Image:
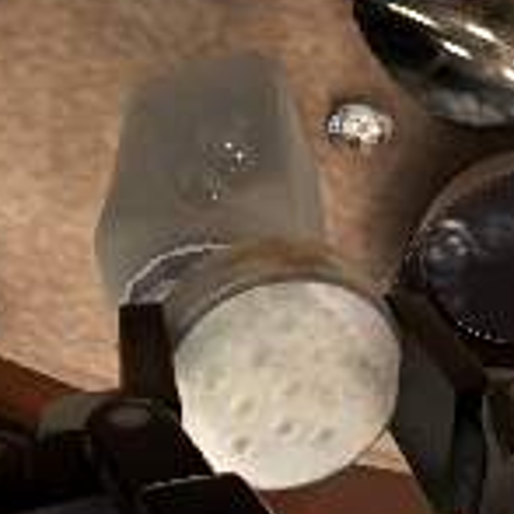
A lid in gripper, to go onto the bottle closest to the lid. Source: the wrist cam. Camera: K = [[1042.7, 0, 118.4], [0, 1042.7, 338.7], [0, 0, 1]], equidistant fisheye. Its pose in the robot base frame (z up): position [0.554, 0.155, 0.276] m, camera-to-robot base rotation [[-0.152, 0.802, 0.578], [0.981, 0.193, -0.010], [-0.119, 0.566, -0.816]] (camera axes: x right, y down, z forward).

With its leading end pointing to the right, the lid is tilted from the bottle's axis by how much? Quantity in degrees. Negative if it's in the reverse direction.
-10

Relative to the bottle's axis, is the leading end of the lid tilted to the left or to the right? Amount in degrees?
left, 10 degrees

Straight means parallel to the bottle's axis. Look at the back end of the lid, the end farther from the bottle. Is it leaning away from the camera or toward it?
Toward it

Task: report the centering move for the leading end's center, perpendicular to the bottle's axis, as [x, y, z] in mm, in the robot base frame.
[15.2, -7.6, 0.0]

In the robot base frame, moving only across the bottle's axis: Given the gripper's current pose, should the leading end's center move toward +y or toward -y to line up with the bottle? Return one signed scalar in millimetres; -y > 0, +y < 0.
7.6

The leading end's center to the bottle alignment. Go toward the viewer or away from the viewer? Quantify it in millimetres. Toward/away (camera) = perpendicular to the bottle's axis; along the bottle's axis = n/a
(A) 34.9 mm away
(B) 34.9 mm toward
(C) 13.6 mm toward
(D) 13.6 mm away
D

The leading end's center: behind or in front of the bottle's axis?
in front

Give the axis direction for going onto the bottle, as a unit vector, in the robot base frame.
[0.00, 0.00, -1.00]

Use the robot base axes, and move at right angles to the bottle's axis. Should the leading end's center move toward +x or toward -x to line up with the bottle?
+x
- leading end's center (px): (267, 340)
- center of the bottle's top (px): (210, 353)
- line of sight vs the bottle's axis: 35 degrees
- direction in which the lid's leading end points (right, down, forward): [-0.06, -0.50, 0.86]
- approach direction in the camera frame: [0.12, -0.57, 0.82]
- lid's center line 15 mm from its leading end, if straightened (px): (267, 394)
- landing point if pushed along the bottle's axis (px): (268, 295)
